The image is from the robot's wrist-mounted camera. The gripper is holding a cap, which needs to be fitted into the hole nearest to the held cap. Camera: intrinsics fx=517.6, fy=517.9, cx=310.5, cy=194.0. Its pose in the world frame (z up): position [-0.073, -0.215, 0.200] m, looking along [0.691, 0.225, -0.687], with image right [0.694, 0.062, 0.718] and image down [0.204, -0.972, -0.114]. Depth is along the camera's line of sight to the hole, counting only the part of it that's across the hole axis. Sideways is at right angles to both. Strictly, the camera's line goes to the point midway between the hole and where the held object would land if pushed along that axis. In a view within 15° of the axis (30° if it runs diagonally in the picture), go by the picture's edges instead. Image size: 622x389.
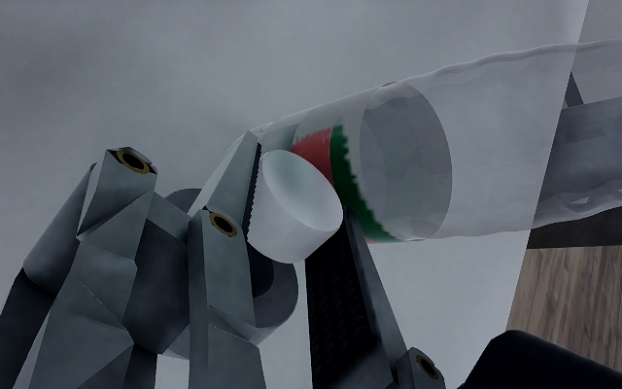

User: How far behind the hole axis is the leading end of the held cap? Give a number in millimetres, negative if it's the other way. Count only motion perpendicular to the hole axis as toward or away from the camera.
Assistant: -2.0

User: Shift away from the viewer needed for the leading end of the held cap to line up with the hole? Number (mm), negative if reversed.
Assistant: 2.0

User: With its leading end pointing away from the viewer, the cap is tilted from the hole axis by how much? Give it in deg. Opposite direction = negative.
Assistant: 3

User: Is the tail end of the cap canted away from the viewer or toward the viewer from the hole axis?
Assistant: toward

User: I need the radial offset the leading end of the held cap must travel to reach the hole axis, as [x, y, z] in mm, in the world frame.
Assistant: [0.2, 2.4, -1.6]

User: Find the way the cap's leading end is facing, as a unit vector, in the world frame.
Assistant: [0.03, -0.52, -0.86]

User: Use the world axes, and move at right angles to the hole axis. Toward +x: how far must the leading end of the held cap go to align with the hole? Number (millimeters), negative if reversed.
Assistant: 0.2
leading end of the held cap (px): [269, 223]
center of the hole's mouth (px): [232, 252]
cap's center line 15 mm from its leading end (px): [297, 195]
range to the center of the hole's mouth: 18.6 cm
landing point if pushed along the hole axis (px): [234, 259]
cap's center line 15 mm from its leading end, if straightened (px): [297, 194]
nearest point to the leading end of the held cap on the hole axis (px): [267, 216]
